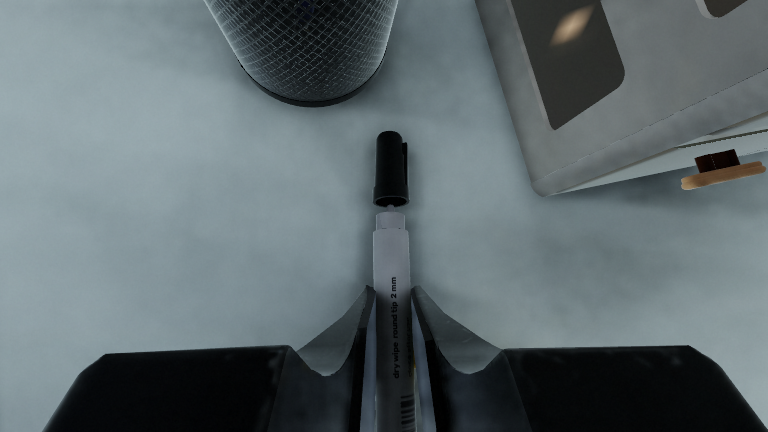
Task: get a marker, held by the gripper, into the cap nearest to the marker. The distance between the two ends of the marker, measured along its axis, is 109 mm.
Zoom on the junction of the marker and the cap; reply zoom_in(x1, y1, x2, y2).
zoom_in(330, 160, 470, 300)
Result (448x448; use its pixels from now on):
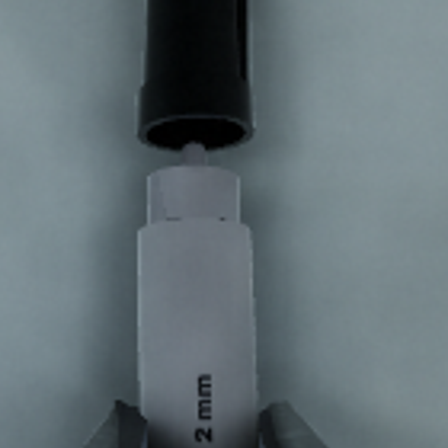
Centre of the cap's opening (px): [195, 134]
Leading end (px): [193, 142]
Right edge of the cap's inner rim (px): [246, 133]
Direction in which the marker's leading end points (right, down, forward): [-0.02, -0.96, 0.29]
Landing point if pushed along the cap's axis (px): [193, 138]
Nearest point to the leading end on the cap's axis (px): [196, 139]
